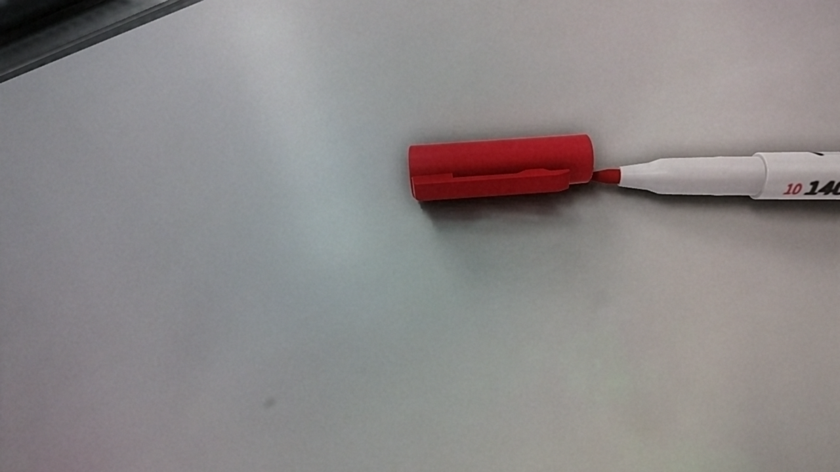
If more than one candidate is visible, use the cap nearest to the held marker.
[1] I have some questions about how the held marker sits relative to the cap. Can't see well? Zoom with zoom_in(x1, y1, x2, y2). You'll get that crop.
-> zoom_in(570, 70, 750, 250)
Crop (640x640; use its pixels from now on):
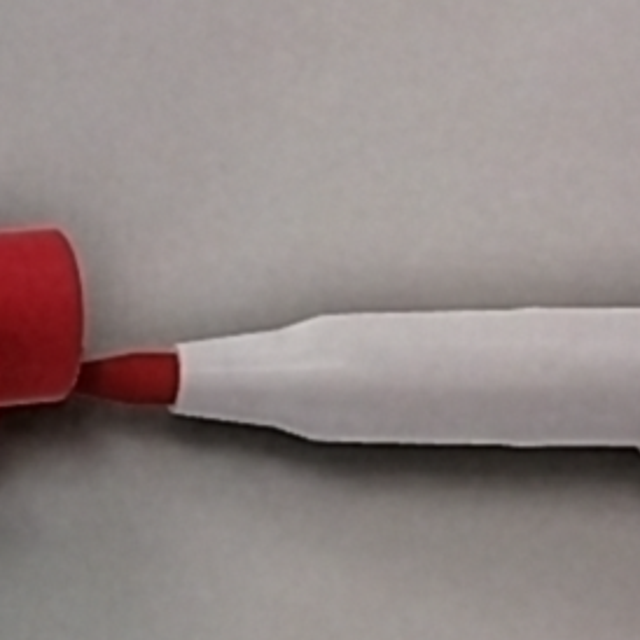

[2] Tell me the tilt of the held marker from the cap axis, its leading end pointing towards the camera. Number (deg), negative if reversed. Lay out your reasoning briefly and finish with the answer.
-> Leading end at (65, 379)
30 mm back along its center line: (567, 376)
If it were straight, that would be at (541, 341)
The difference has a component of 29.3 px closer to the camera
At about 8.97 px/mm, that's 29.3 / 8.97 = 3.3 mm
Its back end leans asin(3.3 / 30) = 6° that way, so its leading end points farther from the camera
=> -6

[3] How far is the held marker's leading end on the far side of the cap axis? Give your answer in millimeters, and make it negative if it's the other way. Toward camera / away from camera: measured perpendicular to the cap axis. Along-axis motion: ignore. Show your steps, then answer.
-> Leading end at (65, 379), cap at (59, 313)
Gap along the axis ≈ 0.9 mm
Pushed straight in, it lands at (52, 380)
Its miss has a component of 9.6 px farther from the camera
Scale that way ≈ 4.48 px/mm
Offset = 9.6 / 4.48 = 2.1 mm
=> +2.1

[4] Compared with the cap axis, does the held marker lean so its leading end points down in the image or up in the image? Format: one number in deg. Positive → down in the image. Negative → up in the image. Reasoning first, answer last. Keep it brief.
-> Leading end at (65, 379)
30 mm back along its center line: (567, 376)
If it were straight, that would be at (541, 341)
The difference has a component of 36.1 px down in the image
At about 15.94 px/mm, that's 36.1 / 15.94 = 2.3 mm
Its back end leans asin(2.3 / 30) = 4° that way, so its leading end points up in the image
=> -4
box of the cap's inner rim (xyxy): [38, 238, 81, 388]
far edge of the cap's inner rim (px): (38, 316)
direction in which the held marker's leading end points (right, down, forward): [-0.99, -0.01, 0.15]
